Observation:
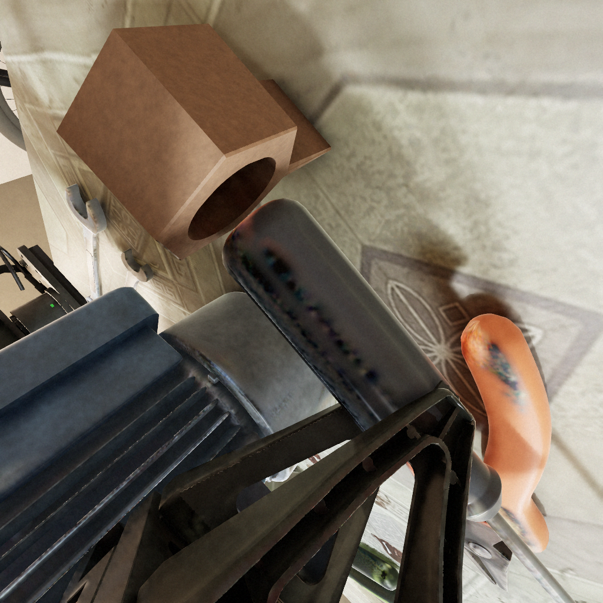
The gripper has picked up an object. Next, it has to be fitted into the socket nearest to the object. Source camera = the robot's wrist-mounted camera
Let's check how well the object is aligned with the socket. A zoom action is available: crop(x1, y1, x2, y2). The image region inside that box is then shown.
crop(80, 70, 440, 430)
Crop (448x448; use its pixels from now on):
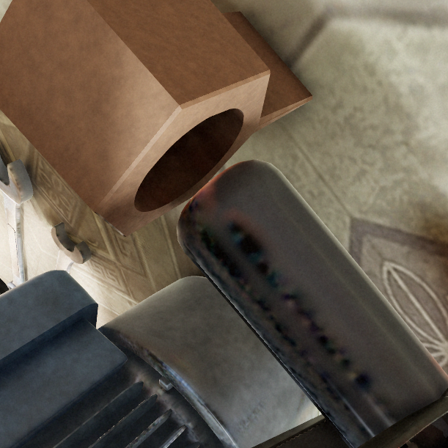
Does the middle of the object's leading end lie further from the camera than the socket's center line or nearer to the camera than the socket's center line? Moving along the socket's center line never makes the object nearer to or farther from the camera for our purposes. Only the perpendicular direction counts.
further
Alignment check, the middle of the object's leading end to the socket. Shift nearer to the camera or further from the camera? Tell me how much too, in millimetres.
nearer, 5.1 mm
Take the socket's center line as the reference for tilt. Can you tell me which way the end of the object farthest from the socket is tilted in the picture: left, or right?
Left
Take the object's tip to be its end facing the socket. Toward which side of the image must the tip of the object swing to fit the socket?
Left
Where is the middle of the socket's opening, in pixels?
(191, 163)
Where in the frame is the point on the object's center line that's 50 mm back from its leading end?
(350, 355)
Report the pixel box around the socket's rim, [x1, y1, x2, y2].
[134, 108, 243, 211]
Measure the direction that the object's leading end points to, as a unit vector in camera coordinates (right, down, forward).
[-0.64, -0.77, -0.05]
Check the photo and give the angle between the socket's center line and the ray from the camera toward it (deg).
73°
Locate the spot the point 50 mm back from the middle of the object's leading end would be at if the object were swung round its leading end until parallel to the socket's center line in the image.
(356, 350)
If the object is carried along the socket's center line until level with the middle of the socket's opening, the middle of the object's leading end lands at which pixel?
(195, 169)
